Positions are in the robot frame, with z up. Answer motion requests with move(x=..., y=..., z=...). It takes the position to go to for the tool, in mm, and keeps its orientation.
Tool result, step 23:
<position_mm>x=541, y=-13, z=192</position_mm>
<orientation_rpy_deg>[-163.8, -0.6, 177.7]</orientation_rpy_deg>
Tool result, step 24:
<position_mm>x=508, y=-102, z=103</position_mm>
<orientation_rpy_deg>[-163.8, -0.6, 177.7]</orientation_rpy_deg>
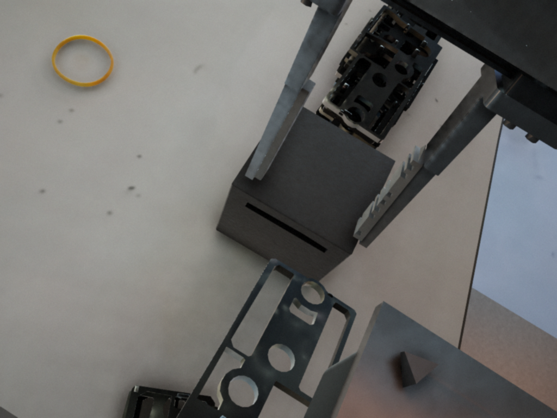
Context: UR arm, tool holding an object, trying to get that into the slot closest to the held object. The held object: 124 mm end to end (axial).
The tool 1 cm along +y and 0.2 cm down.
move(x=508, y=-92, z=101)
